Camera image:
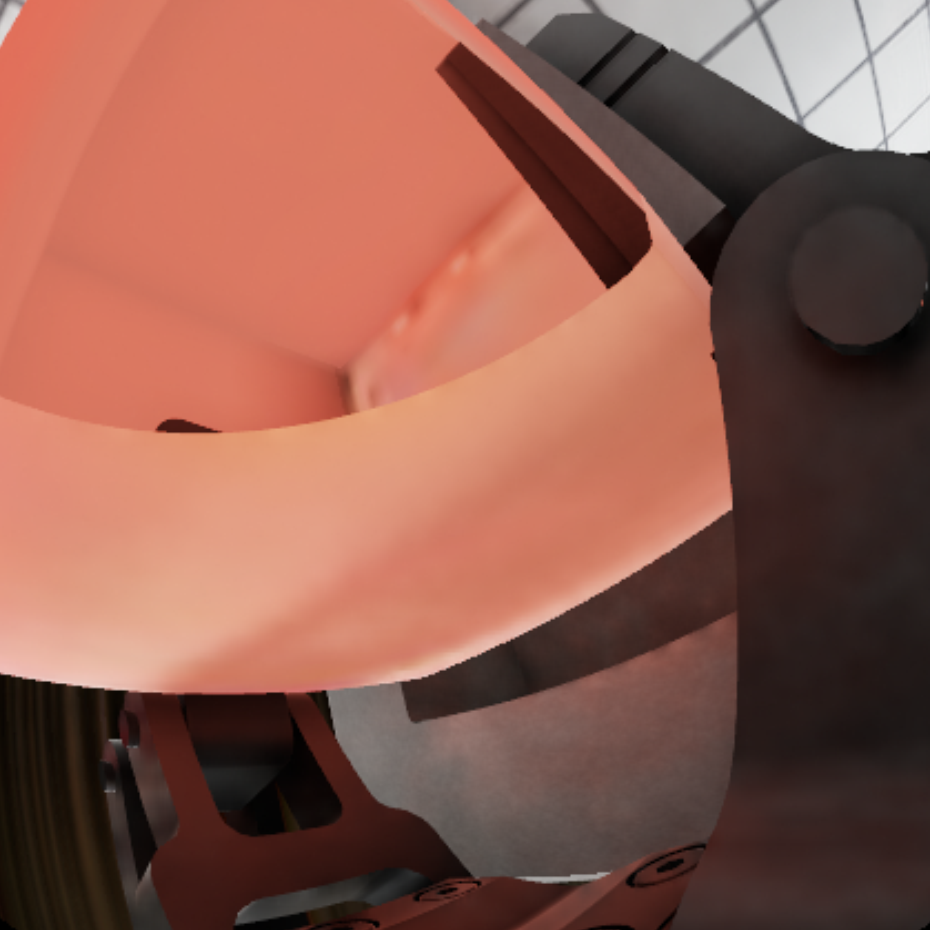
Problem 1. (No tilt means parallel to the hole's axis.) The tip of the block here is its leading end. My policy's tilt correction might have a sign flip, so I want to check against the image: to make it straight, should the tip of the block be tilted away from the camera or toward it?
The tip should be tilted toward the camera.

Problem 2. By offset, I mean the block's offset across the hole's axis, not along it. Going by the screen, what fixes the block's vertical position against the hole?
Bring it lower

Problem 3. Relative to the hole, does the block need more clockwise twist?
Yes.

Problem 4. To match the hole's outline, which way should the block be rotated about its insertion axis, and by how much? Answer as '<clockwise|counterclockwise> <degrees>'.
clockwise 4

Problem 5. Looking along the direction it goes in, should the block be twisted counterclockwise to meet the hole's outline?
No.

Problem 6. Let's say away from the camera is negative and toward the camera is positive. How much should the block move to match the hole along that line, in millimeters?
+3.2 mm

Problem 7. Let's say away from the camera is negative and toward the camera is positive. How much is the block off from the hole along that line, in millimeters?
-3.2 mm
